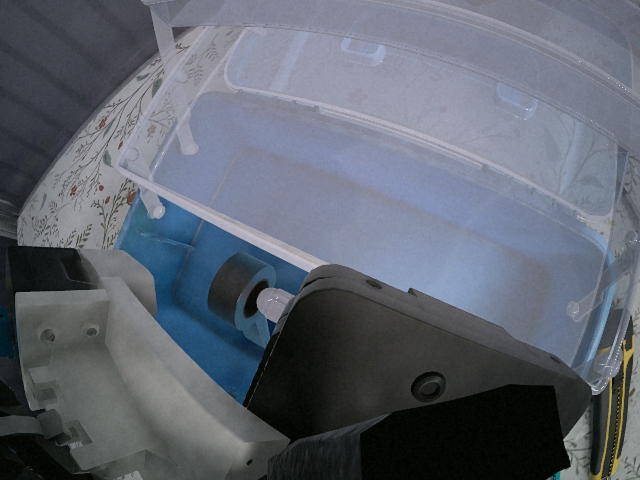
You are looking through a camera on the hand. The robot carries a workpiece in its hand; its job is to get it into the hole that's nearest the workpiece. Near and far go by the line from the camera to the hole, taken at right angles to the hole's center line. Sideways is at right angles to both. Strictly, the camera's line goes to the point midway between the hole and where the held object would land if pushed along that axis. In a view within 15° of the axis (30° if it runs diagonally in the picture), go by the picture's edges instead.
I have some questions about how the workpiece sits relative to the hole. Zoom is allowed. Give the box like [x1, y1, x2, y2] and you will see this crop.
[200, 250, 300, 350]
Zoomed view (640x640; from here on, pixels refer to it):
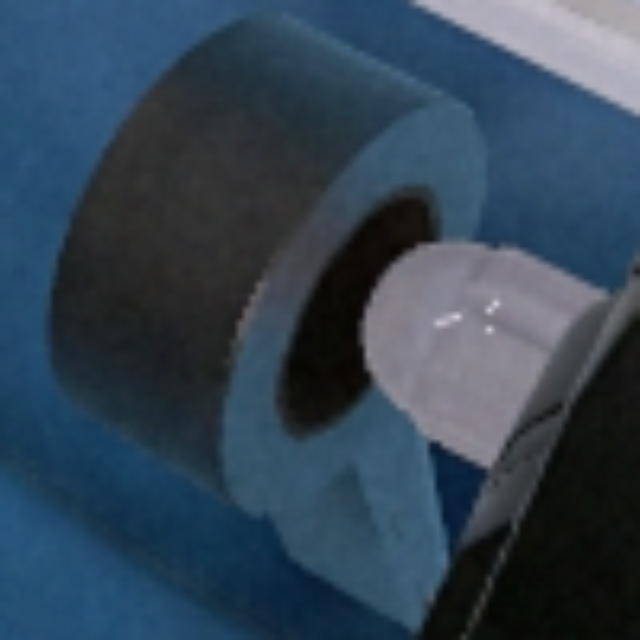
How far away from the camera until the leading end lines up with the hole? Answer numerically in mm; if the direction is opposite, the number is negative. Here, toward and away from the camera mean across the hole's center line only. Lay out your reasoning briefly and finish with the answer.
Leading end at (376, 293), hole at (361, 313)
Gap along the axis ≈ 1.7 mm
Pushed straight in, it lands at (358, 283)
Its miss has a component of 16.8 px nearer to the camera
Scale that way ≈ 4.77 px/mm
Offset = 16.8 / 4.77 = 3.5 mm
Final answer: 3.5
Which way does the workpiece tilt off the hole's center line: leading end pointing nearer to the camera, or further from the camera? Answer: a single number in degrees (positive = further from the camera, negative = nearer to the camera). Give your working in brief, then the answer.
If it were straight, the workpiece would be seen about 68° from end-on
It's seen about 78° from end-on
Its back end leans 78 - 68 = 10° further from the camera, so its leading end points nearer to the camera
Final answer: -10
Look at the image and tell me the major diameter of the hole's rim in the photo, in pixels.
256 px
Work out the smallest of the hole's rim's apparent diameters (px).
97 px
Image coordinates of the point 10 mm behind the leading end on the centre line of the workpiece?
(489, 350)
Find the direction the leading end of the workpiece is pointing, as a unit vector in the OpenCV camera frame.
[-0.90, -0.42, 0.11]
